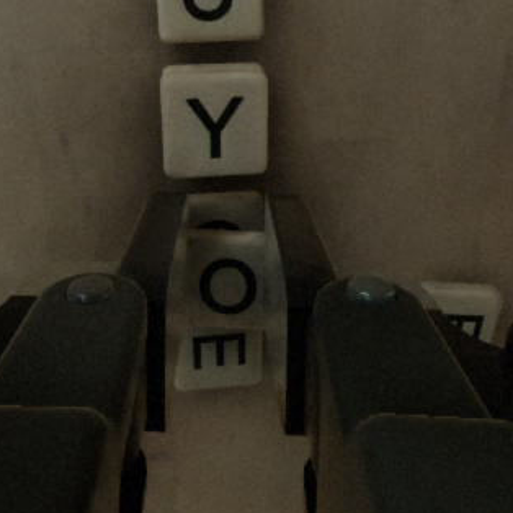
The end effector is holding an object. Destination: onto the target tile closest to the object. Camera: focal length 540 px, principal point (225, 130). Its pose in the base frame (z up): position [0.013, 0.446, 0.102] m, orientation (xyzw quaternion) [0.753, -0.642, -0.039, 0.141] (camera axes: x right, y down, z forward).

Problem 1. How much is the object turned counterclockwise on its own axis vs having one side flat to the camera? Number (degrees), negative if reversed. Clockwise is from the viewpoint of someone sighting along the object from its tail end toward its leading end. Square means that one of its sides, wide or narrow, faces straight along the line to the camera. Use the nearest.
3
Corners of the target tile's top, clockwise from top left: (166, 203), (264, 197), (264, 283), (170, 291)

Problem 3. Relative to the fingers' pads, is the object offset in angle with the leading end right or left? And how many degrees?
Right, 3°

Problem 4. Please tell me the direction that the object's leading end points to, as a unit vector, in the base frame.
[0.01, -0.17, -0.98]

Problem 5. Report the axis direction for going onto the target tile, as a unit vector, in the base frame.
[0.00, 0.00, -1.00]

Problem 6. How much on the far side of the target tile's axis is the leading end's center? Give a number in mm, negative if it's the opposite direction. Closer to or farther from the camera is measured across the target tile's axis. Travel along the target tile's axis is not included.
5

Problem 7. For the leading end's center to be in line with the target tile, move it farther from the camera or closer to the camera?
Closer
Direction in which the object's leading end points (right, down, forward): [0.05, -0.24, 0.97]
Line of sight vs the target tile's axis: 28°

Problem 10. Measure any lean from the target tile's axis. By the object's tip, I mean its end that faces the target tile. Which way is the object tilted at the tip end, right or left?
Right

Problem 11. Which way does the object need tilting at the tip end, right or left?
Left

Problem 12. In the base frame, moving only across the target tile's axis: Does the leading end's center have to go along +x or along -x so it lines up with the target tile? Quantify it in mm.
+x, 5 mm
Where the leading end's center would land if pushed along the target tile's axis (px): (225, 266)
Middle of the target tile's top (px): (217, 245)
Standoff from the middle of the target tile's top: 3 mm

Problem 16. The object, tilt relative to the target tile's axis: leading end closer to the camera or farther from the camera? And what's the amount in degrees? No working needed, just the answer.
Farther, 3°
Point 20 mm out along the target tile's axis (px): (230, 301)

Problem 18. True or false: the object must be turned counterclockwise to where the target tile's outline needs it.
True

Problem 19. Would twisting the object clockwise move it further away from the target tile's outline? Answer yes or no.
Yes
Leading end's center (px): (227, 274)

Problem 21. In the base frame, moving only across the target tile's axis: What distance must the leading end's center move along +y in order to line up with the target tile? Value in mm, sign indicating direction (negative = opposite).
3
